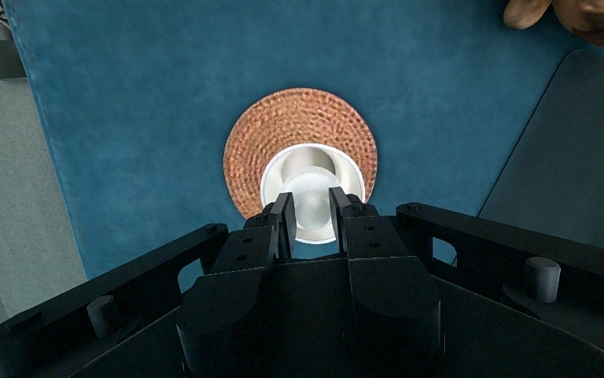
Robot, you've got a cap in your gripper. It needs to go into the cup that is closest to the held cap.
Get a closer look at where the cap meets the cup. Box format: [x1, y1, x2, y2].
[190, 100, 370, 280]
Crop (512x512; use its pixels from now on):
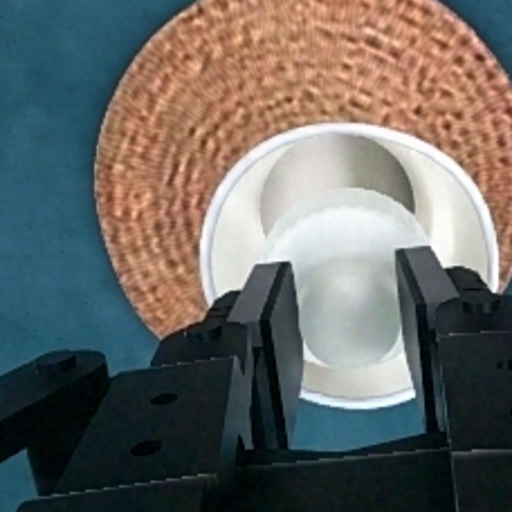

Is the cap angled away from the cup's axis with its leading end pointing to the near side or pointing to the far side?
near side

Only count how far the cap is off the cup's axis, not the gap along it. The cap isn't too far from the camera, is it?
No, it isn't.

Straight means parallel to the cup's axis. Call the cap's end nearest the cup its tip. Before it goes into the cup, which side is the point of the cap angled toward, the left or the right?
It's angled toward the right.

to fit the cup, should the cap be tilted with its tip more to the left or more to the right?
left

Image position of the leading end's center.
(346, 269)

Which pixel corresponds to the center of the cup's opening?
(349, 273)

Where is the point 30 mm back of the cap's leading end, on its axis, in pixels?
(350, 331)

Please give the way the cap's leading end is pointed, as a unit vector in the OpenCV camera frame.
[0.01, -0.37, 0.93]

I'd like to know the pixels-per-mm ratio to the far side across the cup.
3.9

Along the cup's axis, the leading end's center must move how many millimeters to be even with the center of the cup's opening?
11.5 mm

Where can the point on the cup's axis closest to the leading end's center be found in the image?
(352, 287)

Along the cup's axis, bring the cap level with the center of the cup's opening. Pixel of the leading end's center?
(343, 256)

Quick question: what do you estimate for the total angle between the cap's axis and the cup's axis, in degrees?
8 deg
